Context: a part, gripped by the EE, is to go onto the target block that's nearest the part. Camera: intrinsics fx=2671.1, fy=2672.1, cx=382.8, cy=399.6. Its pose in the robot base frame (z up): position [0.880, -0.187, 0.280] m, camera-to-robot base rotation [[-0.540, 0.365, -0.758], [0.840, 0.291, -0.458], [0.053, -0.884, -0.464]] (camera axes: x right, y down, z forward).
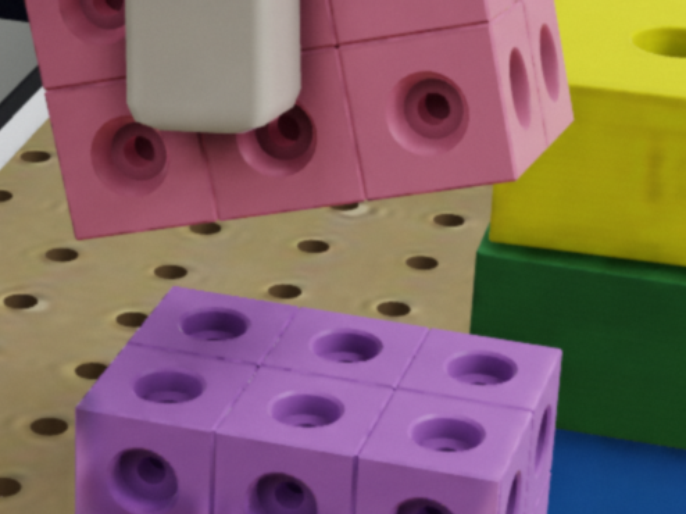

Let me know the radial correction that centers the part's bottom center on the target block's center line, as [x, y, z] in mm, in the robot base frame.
[1.1, 1.3, 0.0]

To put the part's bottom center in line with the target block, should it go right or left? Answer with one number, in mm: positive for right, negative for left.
0.5

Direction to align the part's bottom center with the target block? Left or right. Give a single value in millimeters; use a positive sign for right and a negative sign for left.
0.5

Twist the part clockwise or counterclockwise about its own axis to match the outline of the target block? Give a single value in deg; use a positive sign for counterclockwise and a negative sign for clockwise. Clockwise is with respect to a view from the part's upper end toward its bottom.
-1.3

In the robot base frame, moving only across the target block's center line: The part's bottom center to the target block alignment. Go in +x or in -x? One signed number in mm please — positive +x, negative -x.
1.1

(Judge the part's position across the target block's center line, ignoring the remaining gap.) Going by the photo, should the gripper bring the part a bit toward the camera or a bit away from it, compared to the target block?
A bit toward the camera, 1.7 mm.

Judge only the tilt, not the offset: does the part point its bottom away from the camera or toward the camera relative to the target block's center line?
Toward

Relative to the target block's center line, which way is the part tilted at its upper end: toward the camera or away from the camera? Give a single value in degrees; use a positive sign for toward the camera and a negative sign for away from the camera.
-13.6

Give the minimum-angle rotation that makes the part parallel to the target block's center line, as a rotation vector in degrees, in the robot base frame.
[-19, 4, 0]

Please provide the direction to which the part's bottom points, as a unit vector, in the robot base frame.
[0.07, 0.32, -0.95]

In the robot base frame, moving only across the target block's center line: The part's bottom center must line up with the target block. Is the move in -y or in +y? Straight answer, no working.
+y

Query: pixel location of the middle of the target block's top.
(326,375)

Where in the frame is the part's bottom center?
(331,180)

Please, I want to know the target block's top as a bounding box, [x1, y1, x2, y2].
[71, 283, 565, 481]

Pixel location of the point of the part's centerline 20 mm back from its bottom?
(304,33)

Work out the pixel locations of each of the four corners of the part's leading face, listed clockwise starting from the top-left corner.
(74,241), (172,178), (574,122), (518,181)

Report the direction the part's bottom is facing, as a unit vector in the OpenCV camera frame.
[0.18, 0.95, 0.24]

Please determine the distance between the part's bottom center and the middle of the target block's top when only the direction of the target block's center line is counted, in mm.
28.8 mm

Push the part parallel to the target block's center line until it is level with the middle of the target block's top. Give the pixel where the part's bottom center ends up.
(322,370)

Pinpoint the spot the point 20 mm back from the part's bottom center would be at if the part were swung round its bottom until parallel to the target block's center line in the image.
(338,39)
